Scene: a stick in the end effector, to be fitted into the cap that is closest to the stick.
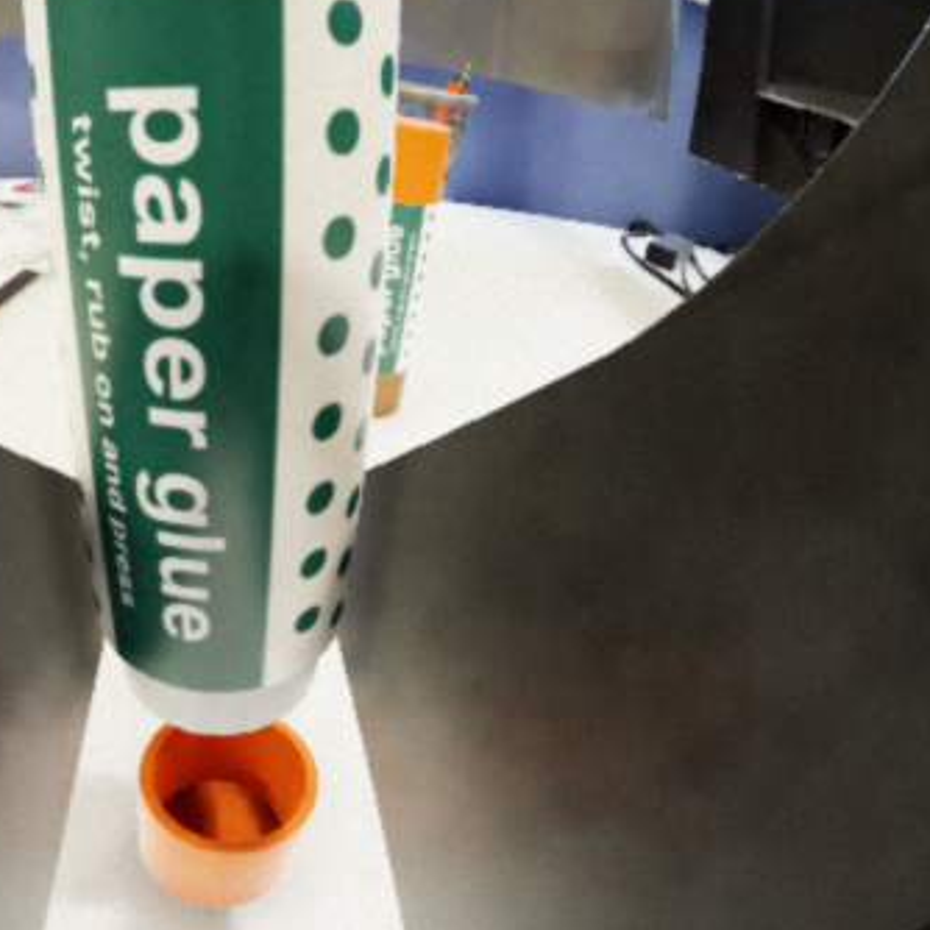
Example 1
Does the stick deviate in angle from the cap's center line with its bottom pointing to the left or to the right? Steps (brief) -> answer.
Bottom at (220, 655)
50 mm back along its center line: (217, 241)
If it were straight, that would be at (266, 242)
The difference has a component of 48.5 px to the left
At about 12.23 px/mm, that's 48.5 / 12.23 = 4.0 mm
Its top leans asin(4.0 / 50) = 5° that way, so its bottom points to the right
Answer: Right
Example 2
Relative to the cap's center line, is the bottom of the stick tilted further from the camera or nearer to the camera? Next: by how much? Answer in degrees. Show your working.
If it were straight, the stick would be seen about 41° from end-on
It's seen about 40° from end-on
Its top leans 41 - 40 = 1° nearer to the camera, so its bottom points further from the camera
Answer: Further, 1°
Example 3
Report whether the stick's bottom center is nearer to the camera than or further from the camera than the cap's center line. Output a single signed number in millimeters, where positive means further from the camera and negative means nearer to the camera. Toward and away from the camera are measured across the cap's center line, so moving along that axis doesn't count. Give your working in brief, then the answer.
Bottom at (220, 655), cap at (229, 773)
Gap along the axis ≈ 33.0 mm
Pushed straight in, it lands at (202, 790)
Its miss has a component of 20.6 px nearer to the camera
Scale that way ≈ 5.34 px/mm
Offset = 20.6 / 5.34 = 3.9 mm
Answer: -3.9
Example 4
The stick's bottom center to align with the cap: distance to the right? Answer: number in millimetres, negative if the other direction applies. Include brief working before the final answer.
Bottom at (220, 655), cap at (229, 773)
Gap along the axis ≈ 33.0 mm
Pushed straight in, it lands at (202, 790)
Its miss has a component of 24.7 px to the left
Scale that way ≈ 6.41 px/mm
Offset = 24.7 / 6.41 = 3.9 mm
Answer: +3.9
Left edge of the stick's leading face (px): (125, 645)
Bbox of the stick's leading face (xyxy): [123, 589, 316, 734]
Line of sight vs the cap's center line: 32°
